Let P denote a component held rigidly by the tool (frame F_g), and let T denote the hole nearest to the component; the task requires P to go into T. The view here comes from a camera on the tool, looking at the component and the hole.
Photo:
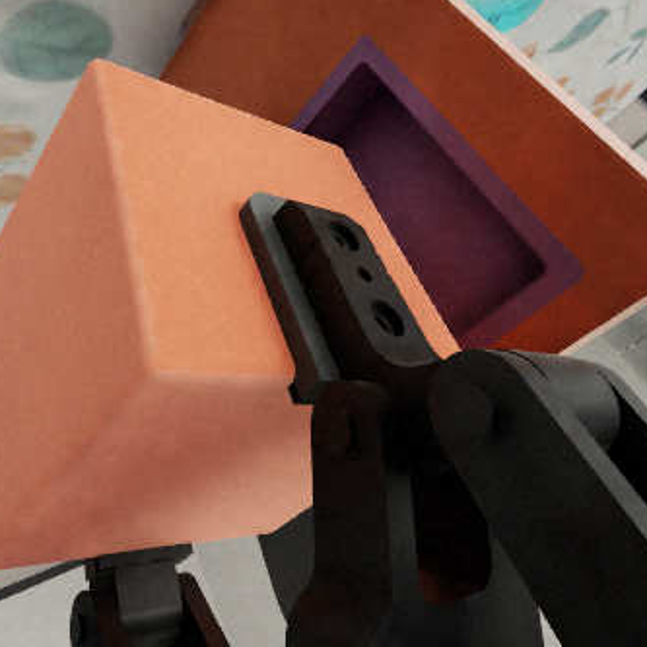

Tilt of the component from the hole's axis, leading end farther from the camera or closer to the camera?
closer
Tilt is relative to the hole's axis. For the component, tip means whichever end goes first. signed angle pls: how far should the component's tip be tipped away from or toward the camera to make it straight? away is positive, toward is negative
+7°
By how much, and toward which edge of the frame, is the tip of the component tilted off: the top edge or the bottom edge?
11° toward the bottom edge
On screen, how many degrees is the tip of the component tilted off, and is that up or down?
11°, down
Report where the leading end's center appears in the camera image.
(309, 332)
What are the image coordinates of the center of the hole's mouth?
(349, 243)
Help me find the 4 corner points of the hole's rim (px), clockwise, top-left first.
(362, 58), (550, 269), (335, 430), (222, 227)
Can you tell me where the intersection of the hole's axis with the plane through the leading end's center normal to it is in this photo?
(309, 244)
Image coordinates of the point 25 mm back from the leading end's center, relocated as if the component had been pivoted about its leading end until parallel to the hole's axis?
(240, 344)
